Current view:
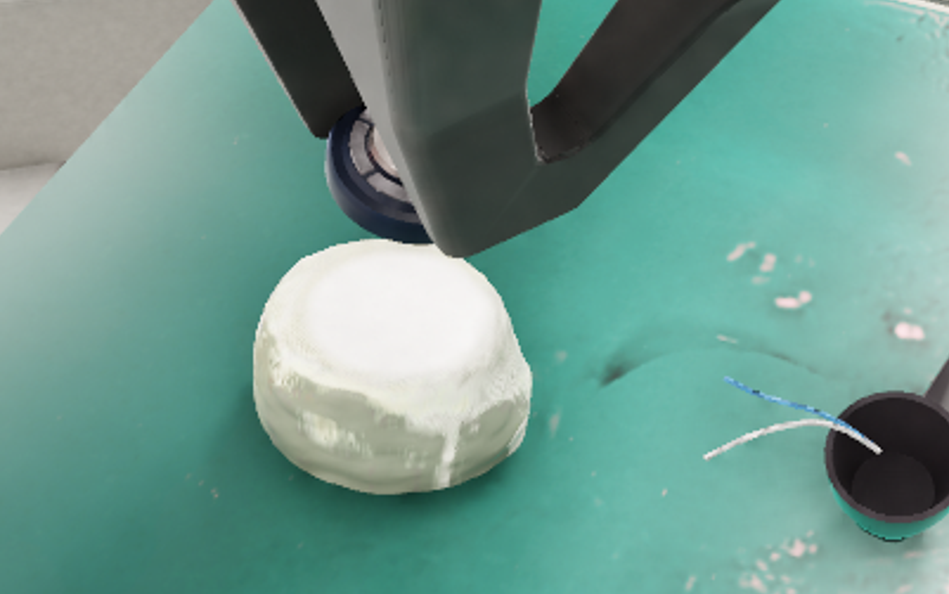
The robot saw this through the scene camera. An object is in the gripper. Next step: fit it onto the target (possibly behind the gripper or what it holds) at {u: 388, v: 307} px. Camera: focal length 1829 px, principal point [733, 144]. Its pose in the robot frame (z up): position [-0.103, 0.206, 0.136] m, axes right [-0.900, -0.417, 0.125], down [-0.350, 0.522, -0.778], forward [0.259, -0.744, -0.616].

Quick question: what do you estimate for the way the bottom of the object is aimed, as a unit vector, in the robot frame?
[0.21, -0.10, -0.97]

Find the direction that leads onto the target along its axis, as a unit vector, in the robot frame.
[0.00, 0.00, -1.00]

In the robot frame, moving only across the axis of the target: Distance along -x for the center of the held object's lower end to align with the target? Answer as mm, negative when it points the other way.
-1.9

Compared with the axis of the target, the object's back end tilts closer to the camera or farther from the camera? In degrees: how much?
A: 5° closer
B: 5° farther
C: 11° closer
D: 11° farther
C

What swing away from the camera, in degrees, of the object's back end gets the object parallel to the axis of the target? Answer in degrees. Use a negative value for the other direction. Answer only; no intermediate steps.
11

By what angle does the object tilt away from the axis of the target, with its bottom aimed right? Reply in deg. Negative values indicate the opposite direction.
-7

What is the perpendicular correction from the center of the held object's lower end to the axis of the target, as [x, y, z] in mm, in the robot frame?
[1.9, 1.1, 0.0]

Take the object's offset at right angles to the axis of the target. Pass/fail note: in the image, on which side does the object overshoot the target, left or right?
Right

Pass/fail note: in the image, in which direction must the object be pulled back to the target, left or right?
Left

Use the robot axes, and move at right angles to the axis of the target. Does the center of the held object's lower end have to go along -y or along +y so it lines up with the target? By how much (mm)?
+y, 1.1 mm
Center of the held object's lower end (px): [414, 174]
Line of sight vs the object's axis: 39°
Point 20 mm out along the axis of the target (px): [390, 145]
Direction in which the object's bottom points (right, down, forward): [-0.27, 0.63, 0.73]
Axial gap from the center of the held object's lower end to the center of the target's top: 16.7 mm
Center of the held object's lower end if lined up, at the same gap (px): [389, 174]
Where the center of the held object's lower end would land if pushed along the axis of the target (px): [411, 308]
